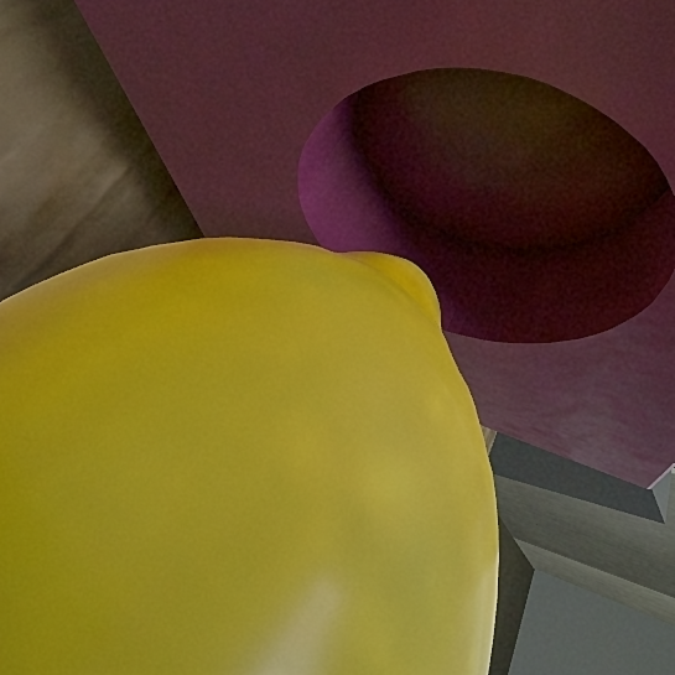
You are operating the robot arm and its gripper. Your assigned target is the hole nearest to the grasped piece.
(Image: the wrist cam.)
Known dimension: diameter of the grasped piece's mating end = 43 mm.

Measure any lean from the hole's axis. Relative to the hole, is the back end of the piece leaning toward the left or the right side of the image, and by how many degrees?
Toward the left side, 13 degrees

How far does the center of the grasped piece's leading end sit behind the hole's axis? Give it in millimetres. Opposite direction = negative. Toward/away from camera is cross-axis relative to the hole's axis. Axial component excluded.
+2.3

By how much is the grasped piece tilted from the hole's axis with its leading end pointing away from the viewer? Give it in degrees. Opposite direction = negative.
-4

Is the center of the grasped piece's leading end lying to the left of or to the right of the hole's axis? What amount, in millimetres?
left, 2.3 mm

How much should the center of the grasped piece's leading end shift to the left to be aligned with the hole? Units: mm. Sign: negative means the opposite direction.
-2.3

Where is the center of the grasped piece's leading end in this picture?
(413, 270)

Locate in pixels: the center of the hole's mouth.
(450, 236)

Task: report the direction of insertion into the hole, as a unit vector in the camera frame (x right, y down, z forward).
[0.50, -0.74, 0.46]

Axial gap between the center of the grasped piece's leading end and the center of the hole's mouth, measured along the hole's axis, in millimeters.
5.5 mm

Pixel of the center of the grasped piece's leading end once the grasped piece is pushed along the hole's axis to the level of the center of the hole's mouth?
(428, 240)
